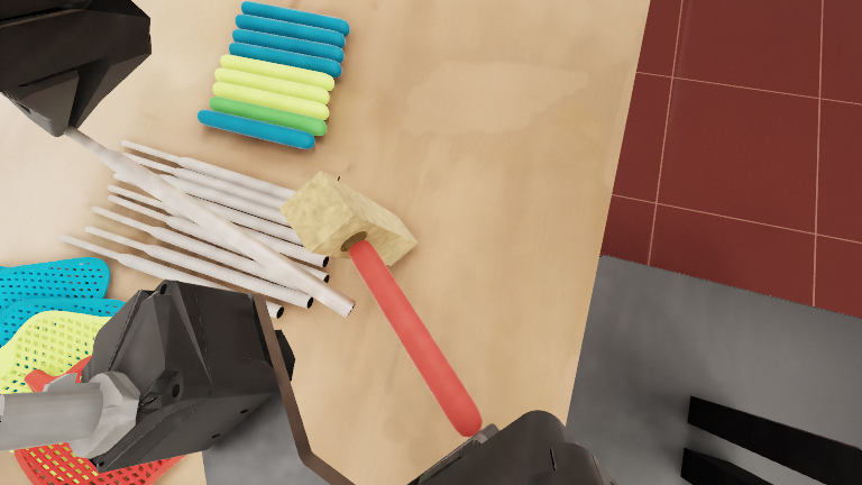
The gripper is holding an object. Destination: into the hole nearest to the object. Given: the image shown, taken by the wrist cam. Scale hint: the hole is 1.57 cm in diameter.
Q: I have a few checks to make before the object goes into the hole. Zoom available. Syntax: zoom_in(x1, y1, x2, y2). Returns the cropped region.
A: zoom_in(320, 230, 440, 350)
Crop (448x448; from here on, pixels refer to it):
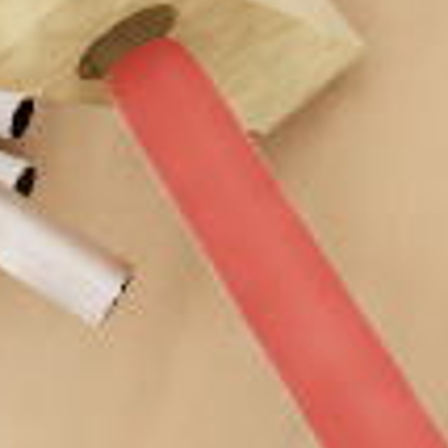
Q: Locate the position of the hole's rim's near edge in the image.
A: (114, 24)
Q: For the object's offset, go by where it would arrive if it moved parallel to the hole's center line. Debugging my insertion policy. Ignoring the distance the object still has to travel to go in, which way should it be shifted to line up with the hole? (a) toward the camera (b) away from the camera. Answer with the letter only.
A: a
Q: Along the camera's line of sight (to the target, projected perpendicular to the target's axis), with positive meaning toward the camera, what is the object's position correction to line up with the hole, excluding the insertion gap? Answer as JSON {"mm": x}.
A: {"mm": 6}
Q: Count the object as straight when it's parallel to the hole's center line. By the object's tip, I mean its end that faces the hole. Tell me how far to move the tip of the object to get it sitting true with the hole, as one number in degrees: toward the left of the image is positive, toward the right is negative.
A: 4°
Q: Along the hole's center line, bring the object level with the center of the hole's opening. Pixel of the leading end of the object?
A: (137, 53)
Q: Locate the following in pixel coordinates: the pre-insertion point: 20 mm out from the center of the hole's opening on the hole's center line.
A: (213, 159)
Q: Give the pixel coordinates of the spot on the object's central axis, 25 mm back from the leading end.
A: (236, 210)
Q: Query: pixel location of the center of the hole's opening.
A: (128, 42)
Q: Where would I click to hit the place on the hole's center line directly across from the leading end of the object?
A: (133, 49)
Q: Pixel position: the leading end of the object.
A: (142, 60)
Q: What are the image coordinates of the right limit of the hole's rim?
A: (177, 8)
